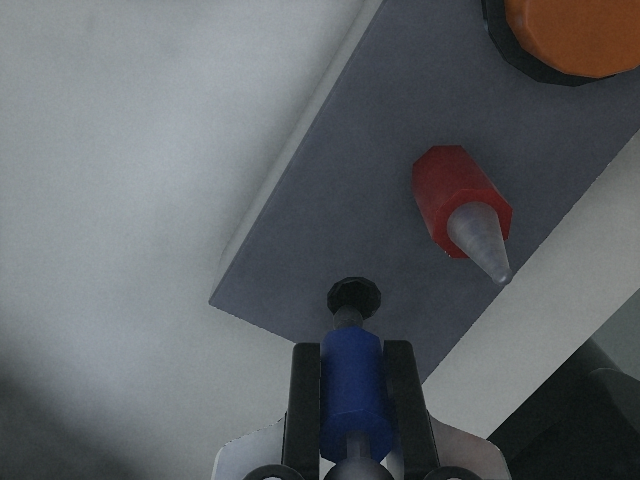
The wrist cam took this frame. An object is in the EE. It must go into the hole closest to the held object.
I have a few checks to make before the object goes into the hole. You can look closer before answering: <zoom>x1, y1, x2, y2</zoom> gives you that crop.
<zoom>290, 250, 420, 380</zoom>
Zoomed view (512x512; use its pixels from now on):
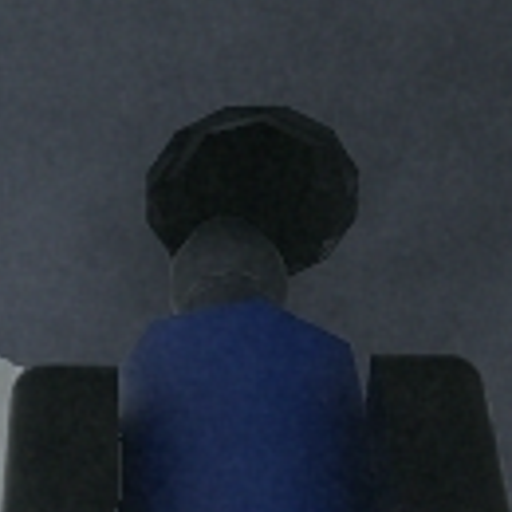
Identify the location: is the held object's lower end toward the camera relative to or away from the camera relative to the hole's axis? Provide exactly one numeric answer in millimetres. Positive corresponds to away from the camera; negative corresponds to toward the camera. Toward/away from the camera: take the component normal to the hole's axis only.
2
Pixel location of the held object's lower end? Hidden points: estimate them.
(225, 242)
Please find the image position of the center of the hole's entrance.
(252, 196)
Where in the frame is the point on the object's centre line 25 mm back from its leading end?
(240, 480)
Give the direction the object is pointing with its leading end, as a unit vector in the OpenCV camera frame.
[0.01, -0.46, 0.89]
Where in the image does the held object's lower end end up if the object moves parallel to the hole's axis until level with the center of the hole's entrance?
(223, 221)
